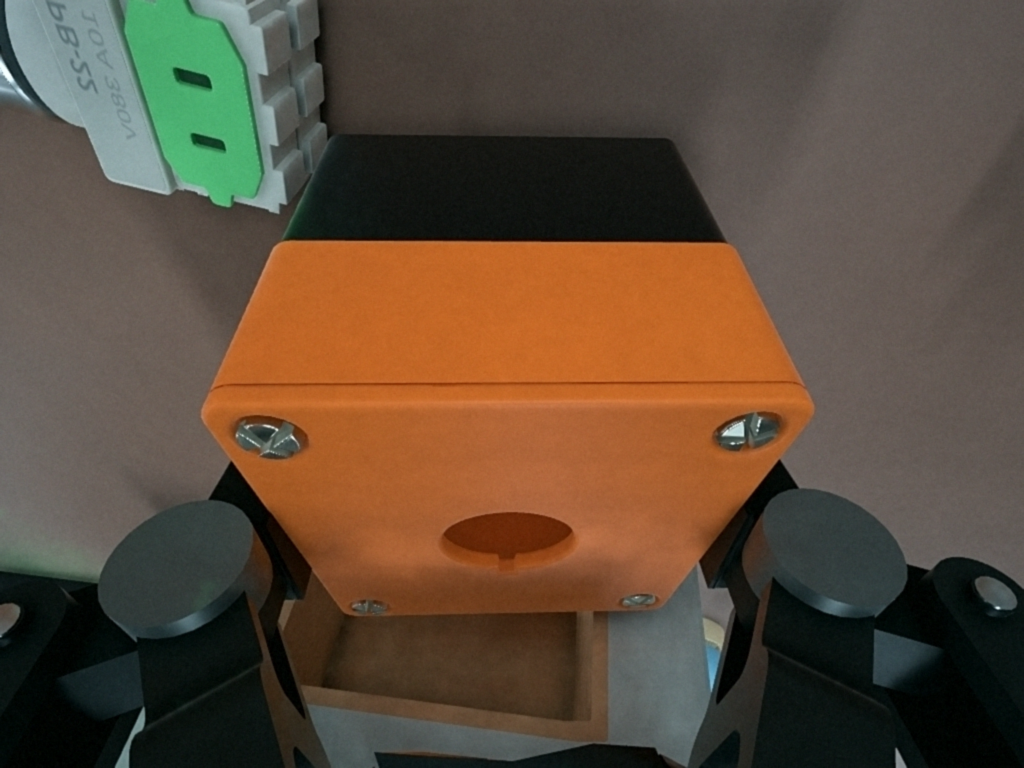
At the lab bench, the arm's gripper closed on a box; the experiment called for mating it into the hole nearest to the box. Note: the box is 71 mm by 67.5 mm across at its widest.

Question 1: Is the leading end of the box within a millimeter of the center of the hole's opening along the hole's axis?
No

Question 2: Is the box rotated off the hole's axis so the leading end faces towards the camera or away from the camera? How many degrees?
Away, 2°

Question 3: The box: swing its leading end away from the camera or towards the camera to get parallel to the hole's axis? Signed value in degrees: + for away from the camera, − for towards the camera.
-2
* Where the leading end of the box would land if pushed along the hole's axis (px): [502, 501]
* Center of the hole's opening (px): [454, 551]

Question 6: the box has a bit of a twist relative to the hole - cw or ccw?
ccw

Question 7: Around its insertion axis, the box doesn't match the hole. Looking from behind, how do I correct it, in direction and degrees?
Clockwise by 9°

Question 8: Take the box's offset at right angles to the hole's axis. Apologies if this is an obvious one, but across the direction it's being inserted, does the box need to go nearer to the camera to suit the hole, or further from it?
nearer

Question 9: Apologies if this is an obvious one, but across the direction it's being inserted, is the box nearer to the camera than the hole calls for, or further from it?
further
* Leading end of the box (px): [502, 482]
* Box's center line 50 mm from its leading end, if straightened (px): [503, 347]
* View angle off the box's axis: 29°

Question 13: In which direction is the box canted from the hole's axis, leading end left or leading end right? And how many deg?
0°

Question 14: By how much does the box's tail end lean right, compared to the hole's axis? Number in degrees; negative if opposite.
0
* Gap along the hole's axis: 10 mm

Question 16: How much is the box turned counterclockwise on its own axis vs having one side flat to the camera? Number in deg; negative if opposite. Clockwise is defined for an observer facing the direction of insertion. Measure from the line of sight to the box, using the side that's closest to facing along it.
2
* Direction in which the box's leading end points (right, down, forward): [-0.03, 0.64, 0.77]
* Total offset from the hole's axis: 19 mm
